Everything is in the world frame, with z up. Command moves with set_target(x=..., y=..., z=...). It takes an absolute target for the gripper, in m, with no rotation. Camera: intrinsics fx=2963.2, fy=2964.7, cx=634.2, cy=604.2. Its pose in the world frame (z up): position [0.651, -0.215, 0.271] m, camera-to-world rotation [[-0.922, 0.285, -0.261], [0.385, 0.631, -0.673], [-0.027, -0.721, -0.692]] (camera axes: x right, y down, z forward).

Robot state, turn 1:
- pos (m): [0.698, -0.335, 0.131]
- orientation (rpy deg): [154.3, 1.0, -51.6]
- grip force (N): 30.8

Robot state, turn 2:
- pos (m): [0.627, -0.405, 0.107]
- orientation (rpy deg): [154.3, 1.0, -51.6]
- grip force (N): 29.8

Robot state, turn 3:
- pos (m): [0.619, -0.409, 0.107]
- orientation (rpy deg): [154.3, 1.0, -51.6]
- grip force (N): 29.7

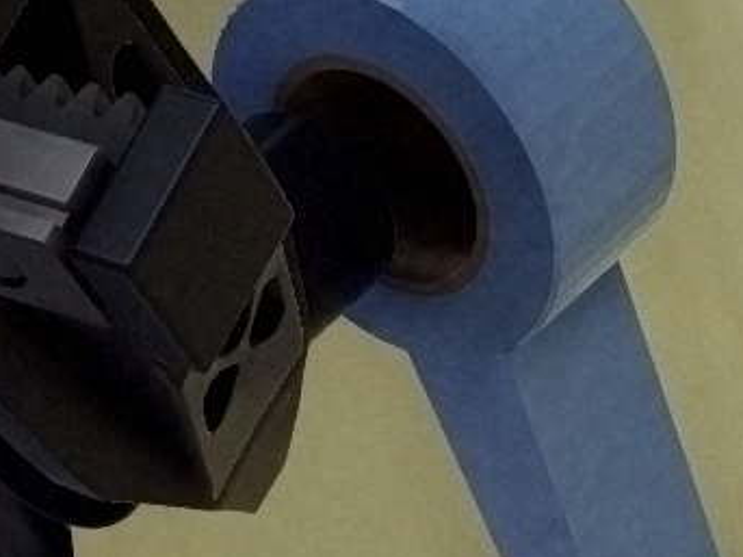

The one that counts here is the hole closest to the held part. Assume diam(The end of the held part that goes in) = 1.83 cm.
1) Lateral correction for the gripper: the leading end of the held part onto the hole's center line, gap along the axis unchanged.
set_target(x=0.616, y=-0.404, z=0.110)
